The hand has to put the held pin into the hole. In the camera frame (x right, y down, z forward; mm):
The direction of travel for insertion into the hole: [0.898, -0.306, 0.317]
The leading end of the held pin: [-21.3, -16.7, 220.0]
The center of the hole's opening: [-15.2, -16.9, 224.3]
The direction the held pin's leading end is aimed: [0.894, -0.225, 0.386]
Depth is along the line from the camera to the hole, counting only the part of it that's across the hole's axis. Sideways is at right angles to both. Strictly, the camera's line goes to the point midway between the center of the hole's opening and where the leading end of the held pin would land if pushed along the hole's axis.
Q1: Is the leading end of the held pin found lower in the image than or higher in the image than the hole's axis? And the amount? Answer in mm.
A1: Higher, 2.0 mm
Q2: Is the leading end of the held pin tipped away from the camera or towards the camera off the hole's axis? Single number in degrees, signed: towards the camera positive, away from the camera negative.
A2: -4
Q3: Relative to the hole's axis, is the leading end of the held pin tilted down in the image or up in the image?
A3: Down
